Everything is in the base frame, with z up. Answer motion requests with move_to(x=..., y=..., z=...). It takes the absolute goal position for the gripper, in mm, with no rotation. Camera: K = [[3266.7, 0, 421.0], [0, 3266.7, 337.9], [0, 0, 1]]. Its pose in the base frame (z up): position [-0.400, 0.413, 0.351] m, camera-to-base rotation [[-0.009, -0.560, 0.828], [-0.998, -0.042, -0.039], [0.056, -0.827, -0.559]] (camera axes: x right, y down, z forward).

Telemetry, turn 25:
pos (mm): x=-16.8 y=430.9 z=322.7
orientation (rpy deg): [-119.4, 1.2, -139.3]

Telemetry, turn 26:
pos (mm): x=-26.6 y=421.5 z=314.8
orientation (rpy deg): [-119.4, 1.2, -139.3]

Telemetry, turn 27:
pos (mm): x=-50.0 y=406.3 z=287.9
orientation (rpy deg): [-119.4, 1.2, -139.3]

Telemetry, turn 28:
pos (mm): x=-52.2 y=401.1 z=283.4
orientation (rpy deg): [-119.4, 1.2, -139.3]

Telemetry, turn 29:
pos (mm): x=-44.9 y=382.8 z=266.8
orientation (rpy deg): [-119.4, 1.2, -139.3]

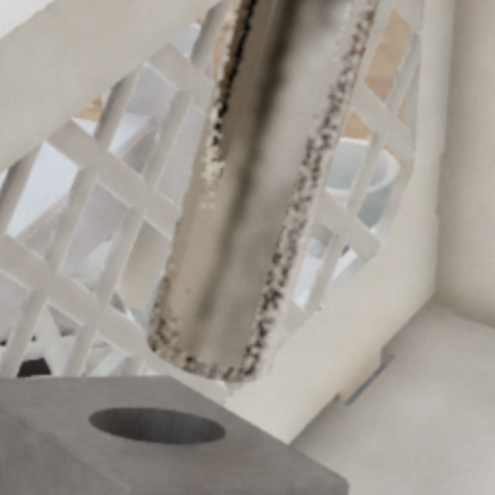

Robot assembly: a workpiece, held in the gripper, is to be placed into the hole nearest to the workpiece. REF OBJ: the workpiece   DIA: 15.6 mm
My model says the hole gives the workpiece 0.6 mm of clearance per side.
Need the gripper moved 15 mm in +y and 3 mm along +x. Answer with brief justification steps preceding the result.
Now at x=-44.9 y=382.8 z=266.8
Move by x=3.0 y=15.0 z=0.0
x: -44.9 + 3.0 = -41.9
y: 382.8 + 15.0 = 397.8
z: 266.8 + 0.0 = 266.8
Answer: move_to(x=-41.9, y=397.8, z=266.8)
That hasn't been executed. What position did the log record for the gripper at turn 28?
x=-52.2 y=401.1 z=283.4
